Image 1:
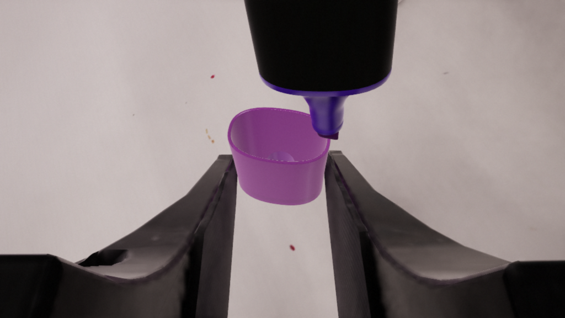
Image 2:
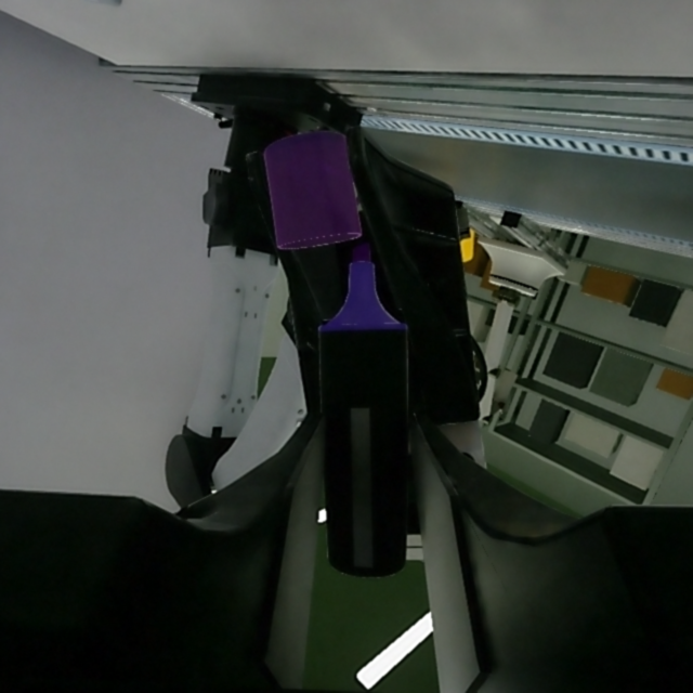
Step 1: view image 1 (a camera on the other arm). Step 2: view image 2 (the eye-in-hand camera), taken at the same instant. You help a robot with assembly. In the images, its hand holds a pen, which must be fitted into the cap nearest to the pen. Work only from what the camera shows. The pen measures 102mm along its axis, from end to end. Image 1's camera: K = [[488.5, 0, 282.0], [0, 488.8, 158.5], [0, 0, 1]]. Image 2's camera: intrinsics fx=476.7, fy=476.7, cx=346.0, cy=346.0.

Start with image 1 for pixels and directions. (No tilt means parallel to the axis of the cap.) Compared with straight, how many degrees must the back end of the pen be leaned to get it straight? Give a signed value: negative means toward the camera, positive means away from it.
-7°
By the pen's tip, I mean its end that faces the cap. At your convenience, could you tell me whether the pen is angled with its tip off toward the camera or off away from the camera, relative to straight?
Toward
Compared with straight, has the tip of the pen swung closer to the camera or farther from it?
closer
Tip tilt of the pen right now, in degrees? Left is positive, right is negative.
-6°
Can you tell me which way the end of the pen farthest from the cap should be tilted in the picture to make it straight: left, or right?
Right
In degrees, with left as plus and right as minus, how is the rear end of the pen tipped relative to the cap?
+6°
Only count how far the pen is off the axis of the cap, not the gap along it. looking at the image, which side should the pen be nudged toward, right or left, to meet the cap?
left
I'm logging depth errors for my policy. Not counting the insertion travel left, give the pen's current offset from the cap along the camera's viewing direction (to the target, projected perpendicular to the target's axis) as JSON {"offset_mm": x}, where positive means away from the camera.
{"offset_mm": -1.8}
